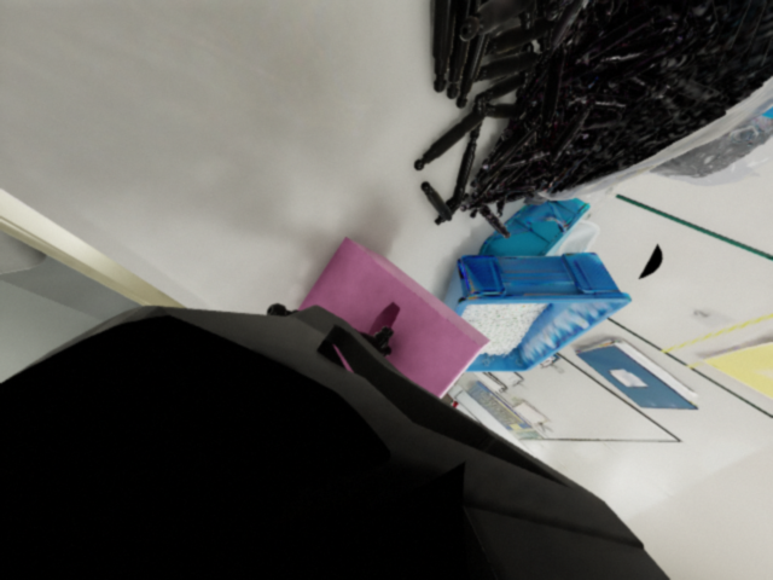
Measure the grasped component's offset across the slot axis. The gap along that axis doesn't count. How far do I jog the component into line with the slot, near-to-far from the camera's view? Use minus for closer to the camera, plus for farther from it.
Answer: +1.9 mm
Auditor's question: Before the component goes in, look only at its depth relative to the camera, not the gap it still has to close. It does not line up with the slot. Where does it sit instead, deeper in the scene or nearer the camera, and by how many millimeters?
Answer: Nearer the camera, 1.9 mm
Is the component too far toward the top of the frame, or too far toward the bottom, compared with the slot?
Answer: Too far toward the bottom
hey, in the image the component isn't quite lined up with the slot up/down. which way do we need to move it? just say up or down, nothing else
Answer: up
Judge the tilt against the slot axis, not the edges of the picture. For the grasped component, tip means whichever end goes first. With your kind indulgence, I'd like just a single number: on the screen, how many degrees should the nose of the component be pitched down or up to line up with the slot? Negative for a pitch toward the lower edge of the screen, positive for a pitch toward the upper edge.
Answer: +18°
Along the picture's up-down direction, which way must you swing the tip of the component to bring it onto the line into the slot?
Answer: Upward
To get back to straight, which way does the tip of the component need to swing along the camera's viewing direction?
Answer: Away from the camera
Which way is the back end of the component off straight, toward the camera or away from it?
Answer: Away from the camera, by 12°.
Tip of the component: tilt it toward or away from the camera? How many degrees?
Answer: Away, 12°
